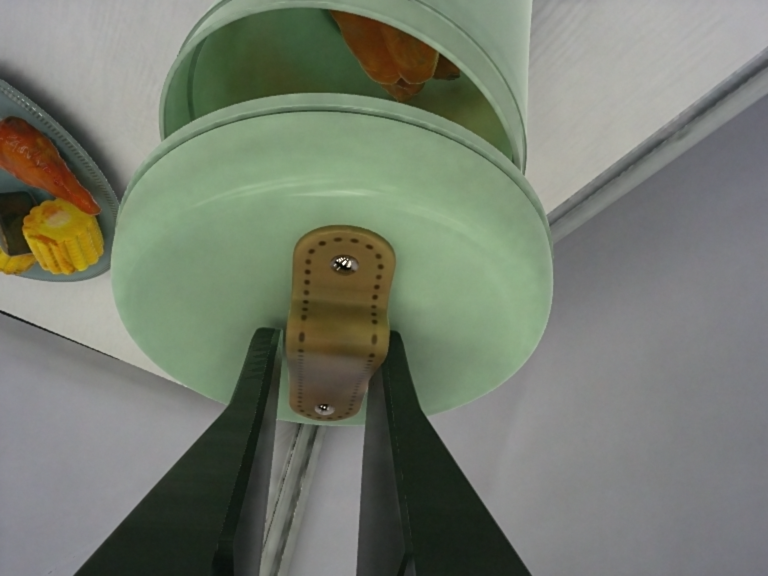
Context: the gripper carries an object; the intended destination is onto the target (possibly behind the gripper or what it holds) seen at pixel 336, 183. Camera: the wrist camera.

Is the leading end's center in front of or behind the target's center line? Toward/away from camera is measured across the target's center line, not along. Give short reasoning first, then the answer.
Leading end at [338, 273], target at [336, 183]
Gap along the axis ≈ 25.4 mm
Pushed straight on, it lands at [358, 208]
Its miss has a component of 16.6 px away from the viewer
Scale that way ≈ 2.46 px/mm
Offset = 16.6 / 2.46 = 6.7 mm
Answer: Behind
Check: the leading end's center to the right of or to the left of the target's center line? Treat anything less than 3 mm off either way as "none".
Right
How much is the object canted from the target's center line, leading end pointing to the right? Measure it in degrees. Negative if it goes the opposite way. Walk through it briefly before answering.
Leading end at [338, 273]
30 mm back along its center line: [331, 370]
If it were straight, that would be at [310, 367]
The difference has a component of 20.6 px to the right
At about 4.19 px/mm, that's 20.6 / 4.19 = 4.9 mm
Its back end leans asin(4.9 / 30) = 9° that way, so its leading end points to the left
Answer: -9
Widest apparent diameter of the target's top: 377 px
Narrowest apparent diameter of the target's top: 279 px
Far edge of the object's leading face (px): [304, 371]
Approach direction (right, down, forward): [0.18, -0.77, 0.61]
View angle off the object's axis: 51°
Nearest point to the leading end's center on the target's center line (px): [313, 248]
